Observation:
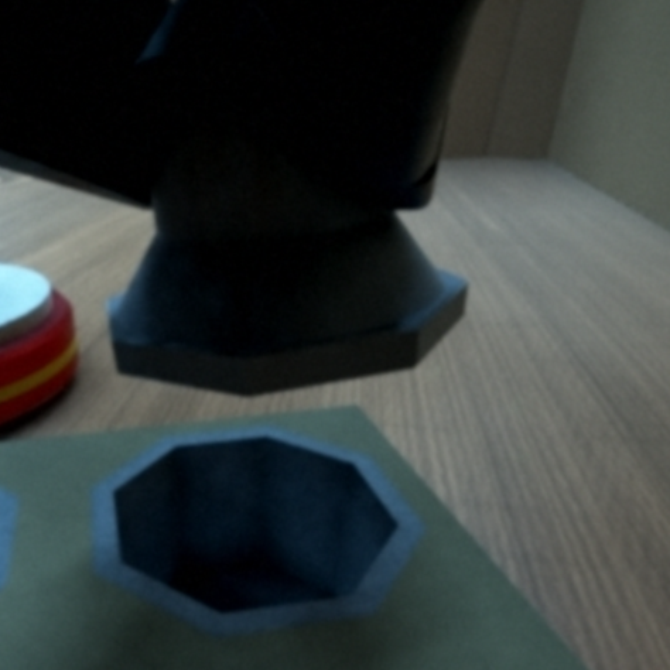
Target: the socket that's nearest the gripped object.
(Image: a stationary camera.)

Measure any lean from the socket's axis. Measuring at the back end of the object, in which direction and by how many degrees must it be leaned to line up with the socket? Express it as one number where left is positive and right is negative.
-5°
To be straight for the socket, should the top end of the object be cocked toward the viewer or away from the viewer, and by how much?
Toward the viewer, 2°
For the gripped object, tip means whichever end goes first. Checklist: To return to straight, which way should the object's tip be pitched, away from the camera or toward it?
The tip should be pitched 2° away from the camera.
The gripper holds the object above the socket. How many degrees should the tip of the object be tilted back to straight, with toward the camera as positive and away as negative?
-2°
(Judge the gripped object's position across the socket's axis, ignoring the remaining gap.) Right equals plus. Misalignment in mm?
2.2 mm
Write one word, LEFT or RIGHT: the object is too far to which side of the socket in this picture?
RIGHT
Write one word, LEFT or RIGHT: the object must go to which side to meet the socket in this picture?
LEFT
